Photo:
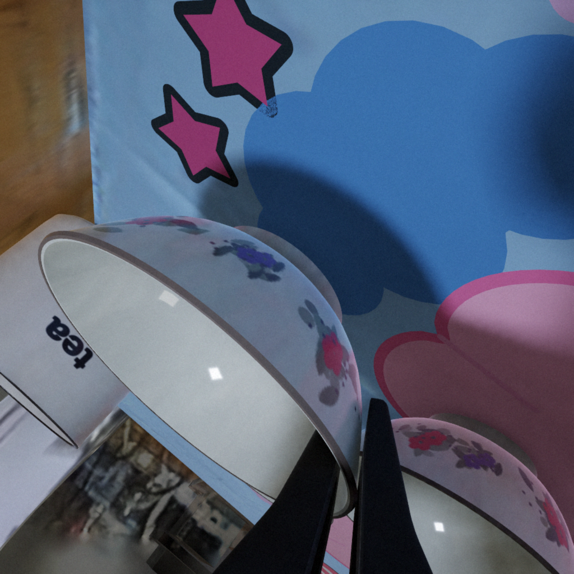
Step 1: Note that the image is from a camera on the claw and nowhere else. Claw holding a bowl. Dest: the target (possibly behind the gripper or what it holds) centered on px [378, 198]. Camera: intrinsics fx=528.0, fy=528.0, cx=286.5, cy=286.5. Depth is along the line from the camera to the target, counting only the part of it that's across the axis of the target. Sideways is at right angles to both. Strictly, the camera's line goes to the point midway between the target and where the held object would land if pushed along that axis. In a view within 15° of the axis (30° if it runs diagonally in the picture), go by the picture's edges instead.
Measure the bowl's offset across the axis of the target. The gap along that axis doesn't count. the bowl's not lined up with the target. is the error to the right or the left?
to the left
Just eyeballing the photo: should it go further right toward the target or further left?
It should go further right.
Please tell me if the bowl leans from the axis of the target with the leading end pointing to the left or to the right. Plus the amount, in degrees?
0°
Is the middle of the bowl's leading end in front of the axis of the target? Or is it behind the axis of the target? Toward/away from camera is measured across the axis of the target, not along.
behind
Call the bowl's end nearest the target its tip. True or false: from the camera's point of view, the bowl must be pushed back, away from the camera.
False
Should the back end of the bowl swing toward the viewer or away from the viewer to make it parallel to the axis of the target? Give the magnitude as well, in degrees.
1° away
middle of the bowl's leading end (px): (278, 286)
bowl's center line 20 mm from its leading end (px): (231, 338)
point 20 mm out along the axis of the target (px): (335, 248)
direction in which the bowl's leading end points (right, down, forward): [0.57, -0.65, 0.49]
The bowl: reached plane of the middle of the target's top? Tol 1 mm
no
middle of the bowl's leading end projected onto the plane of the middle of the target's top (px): (327, 230)
